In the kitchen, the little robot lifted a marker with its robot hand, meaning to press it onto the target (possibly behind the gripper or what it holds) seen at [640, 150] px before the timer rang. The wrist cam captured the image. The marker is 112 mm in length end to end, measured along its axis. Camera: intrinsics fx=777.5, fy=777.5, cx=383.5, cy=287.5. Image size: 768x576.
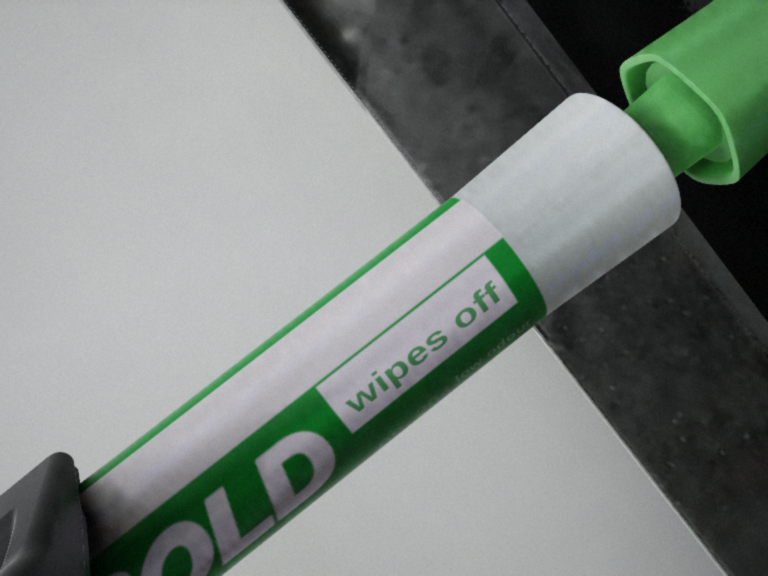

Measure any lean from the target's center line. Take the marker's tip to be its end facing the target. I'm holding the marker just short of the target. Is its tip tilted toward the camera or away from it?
Away from the camera.
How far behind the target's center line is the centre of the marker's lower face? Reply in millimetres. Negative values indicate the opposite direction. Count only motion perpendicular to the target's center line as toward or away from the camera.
1
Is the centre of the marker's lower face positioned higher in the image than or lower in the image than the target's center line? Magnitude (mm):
1 mm higher
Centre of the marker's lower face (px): x=620, y=160
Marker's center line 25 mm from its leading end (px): x=452, y=292
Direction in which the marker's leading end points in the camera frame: [0.79, -0.61, 0.09]
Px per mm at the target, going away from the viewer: 3.2
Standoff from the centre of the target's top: 2 mm
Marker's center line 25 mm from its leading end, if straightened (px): x=451, y=294
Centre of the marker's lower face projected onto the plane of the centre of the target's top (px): x=636, y=147
